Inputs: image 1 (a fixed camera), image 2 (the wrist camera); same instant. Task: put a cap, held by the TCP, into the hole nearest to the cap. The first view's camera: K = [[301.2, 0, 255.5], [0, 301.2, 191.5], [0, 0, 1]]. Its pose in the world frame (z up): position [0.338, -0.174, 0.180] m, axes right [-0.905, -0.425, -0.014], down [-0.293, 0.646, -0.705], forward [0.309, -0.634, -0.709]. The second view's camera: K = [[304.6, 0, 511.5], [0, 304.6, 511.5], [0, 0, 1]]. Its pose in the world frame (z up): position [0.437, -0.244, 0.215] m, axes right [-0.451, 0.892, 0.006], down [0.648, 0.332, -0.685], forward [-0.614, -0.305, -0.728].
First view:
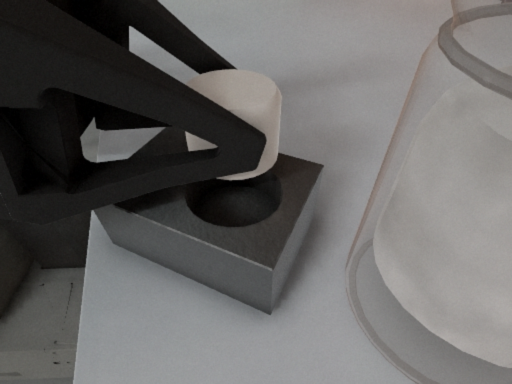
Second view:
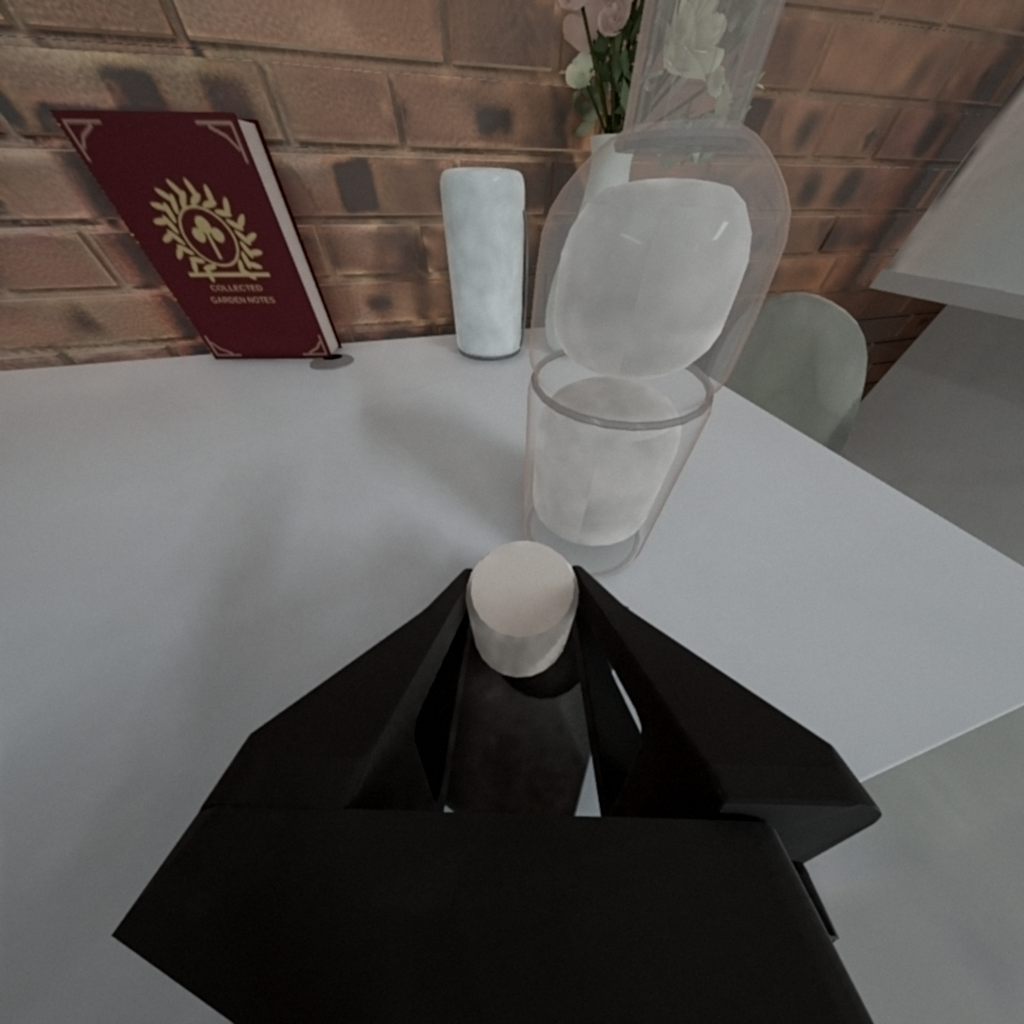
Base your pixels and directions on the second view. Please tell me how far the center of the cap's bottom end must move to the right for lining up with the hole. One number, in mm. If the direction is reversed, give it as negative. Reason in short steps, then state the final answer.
Lower end at (521, 623), hole at (542, 639)
Gap along the axis ≈ 14.0 mm
Pushed straight in, it lands at (520, 637)
Its miss has a component of 21.9 px to the left
Scale that way ≈ 2.42 px/mm
Offset = 21.9 / 2.42 = 9.0 mm
=> +9.0
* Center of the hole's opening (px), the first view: (233, 190)
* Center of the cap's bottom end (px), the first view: (233, 152)
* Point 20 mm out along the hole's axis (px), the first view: (230, 154)
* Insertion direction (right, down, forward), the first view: [0.01, 0.71, 0.71]
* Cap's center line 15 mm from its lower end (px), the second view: (521, 605)
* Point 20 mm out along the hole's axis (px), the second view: (546, 618)
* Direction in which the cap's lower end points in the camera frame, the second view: [0.01, 0.69, 0.73]
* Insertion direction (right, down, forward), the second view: [-0.01, 0.69, 0.73]
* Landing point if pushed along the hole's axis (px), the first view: (235, 176)

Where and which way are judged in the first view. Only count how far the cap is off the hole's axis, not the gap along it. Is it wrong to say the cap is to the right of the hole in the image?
No
